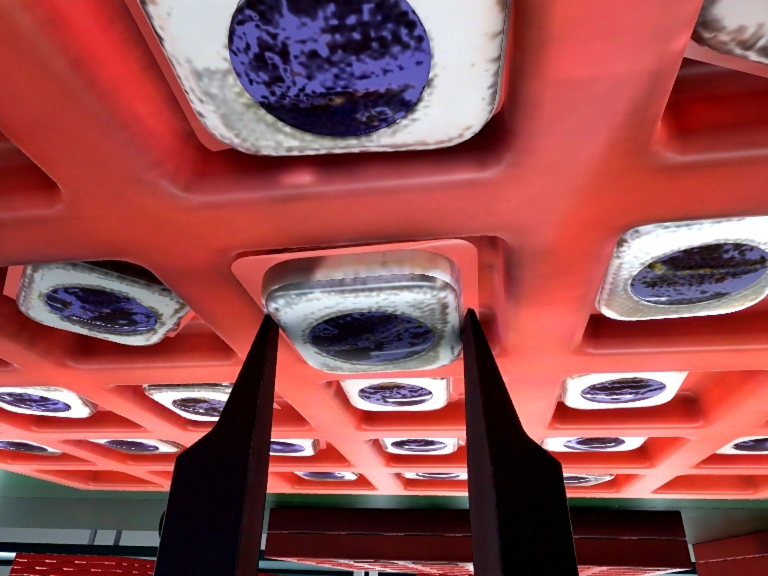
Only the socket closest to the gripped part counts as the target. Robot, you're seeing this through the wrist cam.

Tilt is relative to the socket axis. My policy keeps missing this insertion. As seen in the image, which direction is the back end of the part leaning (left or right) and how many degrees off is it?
Right, 2 degrees
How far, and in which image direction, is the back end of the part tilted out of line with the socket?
2° to the right
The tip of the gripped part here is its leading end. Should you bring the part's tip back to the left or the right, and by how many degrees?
The right, 2°
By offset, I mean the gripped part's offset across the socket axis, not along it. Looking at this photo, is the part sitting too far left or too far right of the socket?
It's sitting too far left.
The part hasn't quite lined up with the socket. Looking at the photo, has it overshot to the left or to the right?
It has overshot to the left.
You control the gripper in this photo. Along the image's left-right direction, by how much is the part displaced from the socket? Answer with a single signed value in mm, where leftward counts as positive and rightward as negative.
+3.3 mm
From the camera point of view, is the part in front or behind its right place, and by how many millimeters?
In front, 10.6 mm
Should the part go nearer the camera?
No
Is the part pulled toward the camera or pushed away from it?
pulled
